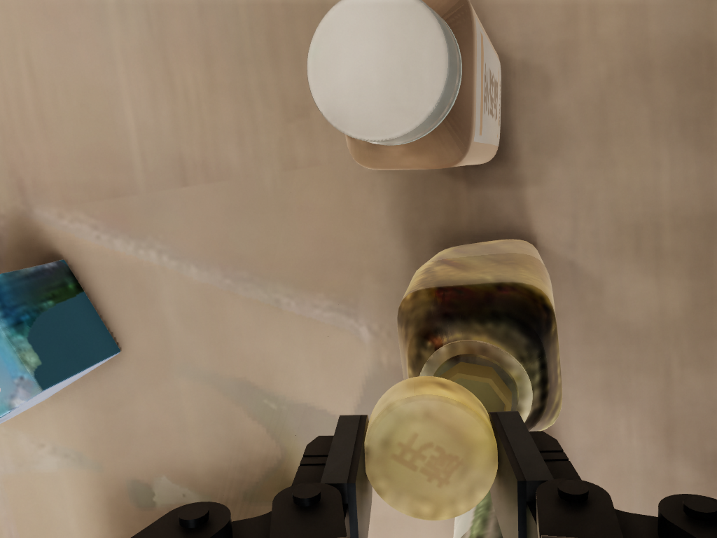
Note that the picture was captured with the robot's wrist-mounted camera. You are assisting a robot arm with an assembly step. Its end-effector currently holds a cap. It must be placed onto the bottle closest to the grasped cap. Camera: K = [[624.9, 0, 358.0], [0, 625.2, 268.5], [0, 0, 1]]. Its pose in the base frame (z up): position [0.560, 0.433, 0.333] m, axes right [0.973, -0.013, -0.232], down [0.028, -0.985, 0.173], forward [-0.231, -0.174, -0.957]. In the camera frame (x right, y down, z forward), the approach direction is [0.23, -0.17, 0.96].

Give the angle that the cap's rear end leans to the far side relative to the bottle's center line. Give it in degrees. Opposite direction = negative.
-8
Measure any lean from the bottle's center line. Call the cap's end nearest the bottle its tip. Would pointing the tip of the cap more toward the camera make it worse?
No
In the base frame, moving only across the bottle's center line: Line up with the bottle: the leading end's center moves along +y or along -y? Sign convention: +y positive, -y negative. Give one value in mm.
-8.2
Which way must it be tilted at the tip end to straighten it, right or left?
right
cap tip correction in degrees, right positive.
9
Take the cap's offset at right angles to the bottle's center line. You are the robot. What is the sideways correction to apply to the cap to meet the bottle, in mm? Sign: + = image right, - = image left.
+8.9 mm
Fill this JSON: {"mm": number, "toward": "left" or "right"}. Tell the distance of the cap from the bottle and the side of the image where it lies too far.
{"mm": 8.9, "toward": "left"}
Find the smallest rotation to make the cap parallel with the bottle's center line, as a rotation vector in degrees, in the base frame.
[6, -10, 0]
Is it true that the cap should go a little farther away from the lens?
Yes
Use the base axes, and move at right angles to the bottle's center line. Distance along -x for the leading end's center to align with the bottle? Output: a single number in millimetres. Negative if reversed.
-7.4
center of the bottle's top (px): (469, 412)
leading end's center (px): (429, 434)
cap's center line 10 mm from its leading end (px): (431, 449)
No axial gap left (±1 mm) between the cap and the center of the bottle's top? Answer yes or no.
no
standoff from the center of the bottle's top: 34.9 mm
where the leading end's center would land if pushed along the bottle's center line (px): (443, 384)
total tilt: 12 deg
